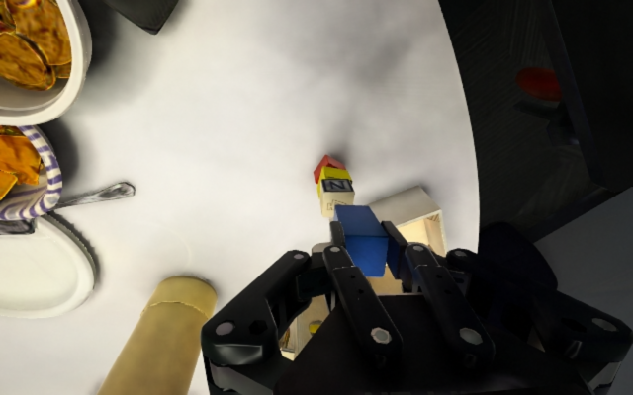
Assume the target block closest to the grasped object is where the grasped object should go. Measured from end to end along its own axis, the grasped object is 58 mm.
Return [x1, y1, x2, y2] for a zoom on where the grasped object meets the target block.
[260, 140, 440, 320]
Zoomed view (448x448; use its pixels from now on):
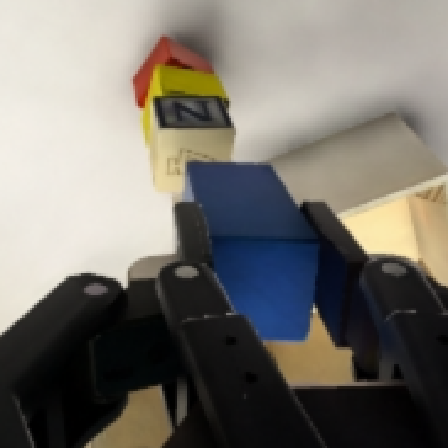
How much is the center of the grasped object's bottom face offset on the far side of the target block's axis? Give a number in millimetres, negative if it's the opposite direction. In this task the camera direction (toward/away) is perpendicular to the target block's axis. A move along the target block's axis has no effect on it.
-2.3
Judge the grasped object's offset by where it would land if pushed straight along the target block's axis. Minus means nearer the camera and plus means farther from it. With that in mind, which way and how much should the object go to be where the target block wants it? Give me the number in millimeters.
+2.3 mm
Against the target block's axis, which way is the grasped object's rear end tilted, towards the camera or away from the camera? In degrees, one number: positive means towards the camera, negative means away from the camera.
13.9
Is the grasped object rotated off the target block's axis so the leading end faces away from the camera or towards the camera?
Away
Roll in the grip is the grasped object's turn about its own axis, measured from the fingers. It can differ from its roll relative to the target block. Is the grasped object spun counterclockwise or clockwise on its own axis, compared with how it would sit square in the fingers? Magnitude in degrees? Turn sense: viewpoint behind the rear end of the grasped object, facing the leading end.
2.9° clockwise
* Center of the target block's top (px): [194, 161]
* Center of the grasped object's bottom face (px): [224, 202]
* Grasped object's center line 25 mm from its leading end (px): [236, 234]
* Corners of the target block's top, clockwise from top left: [159, 128], [236, 127], [228, 192], [155, 194]
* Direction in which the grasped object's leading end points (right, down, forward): [-0.01, -0.29, 0.96]
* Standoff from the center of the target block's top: 32.7 mm
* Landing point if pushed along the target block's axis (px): [207, 152]
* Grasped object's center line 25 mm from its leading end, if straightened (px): [241, 250]
